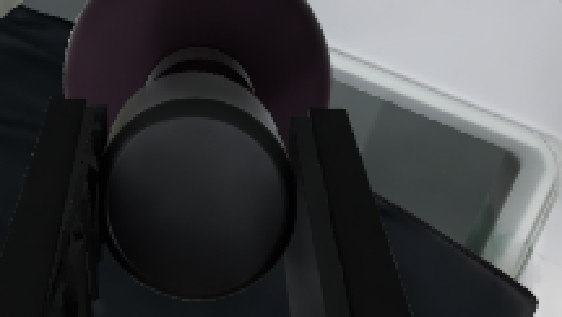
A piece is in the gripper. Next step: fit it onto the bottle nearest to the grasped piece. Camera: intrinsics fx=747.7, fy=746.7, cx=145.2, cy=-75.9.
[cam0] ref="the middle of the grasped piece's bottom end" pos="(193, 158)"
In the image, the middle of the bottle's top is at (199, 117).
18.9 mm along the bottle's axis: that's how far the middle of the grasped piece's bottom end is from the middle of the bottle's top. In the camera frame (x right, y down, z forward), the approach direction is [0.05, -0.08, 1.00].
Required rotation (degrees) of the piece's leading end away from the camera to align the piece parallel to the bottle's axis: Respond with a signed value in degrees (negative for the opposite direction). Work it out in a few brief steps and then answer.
If it were straight, the piece would be seen about 22° from end-on
It's seen about 18° from end-on
Its rear end leans 22 - 18 = 4° nearer to the camera, so its leading end points further from the camera
Answer: -4
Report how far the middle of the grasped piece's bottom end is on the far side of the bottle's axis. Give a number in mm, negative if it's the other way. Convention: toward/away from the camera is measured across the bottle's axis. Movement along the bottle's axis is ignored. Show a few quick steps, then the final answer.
Leading end at (193, 158), bottle at (199, 117)
Gap along the axis ≈ 18.9 mm
Pushed straight on, it lands at (192, 124)
Its miss has a component of 6.8 px further from the camera
Scale that way ≈ 4.45 px/mm
Offset = 6.8 / 4.45 = 1.5 mm
Answer: 1.5
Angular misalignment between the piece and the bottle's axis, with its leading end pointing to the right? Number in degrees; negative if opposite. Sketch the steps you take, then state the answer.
Leading end at (193, 158)
20 mm back along its center line: (195, 197)
If it were straight, that would be at (195, 204)
The difference has a component of 0.2 px to the left
At about 5.98 px/mm, that's 0.2 / 5.98 = 0.0 mm
Its rear end leans asin(0.0 / 20) = 0° that way
Answer: 0
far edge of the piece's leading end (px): (198, 244)
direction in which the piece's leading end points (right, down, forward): [0.05, -0.02, 1.00]
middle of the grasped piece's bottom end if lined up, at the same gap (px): (202, 150)
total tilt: 4 degrees
